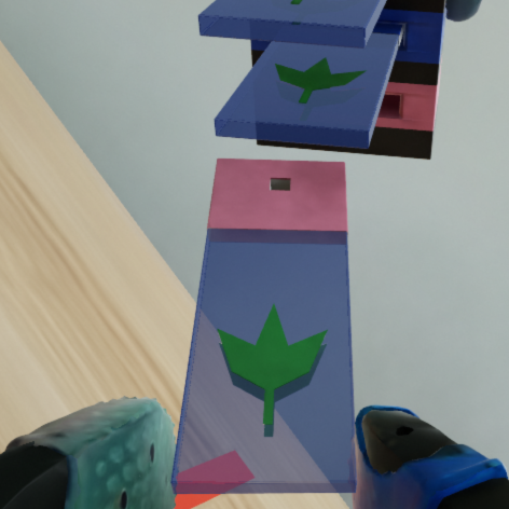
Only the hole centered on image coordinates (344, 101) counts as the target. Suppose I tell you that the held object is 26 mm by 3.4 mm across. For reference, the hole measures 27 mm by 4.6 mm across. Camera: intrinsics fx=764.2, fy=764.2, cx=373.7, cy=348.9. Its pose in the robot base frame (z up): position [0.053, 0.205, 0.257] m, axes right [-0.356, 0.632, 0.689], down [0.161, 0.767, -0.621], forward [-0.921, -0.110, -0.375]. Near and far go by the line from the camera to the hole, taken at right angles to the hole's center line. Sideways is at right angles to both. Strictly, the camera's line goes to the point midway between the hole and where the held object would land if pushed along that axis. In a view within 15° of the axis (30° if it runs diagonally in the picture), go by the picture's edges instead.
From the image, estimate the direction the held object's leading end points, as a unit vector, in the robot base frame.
[-0.71, -0.68, 0.19]
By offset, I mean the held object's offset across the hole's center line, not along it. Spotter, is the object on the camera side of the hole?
No
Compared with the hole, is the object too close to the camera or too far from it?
Too far
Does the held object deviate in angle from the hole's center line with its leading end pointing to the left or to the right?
Left
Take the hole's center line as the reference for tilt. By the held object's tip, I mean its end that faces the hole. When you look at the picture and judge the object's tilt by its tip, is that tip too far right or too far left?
The tip is too far left.
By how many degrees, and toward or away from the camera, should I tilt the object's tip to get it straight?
5 degrees, away from the camera.
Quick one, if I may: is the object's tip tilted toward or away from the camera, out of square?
Toward
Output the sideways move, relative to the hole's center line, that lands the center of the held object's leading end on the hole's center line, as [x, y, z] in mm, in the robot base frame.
[-1.3, 4.6, 5.9]
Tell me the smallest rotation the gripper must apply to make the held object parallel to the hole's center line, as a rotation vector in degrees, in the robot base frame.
[-2, -2, -15]
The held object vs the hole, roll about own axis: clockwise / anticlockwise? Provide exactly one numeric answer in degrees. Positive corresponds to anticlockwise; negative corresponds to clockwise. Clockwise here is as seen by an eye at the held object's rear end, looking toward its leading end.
-2
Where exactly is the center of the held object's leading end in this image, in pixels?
(281, 166)
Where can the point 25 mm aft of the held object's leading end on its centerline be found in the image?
(277, 247)
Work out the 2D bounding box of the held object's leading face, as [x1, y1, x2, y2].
[216, 157, 345, 174]
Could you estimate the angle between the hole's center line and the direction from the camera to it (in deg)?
22 deg
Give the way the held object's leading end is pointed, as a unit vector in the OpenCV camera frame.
[-0.05, -0.75, 0.66]
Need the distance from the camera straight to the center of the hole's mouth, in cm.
19.3 cm
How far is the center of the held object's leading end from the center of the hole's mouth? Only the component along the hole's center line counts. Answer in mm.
35.1 mm
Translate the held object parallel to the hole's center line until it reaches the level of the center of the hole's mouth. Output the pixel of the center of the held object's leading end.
(314, 104)
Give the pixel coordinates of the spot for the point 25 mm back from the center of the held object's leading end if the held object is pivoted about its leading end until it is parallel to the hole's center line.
(250, 224)
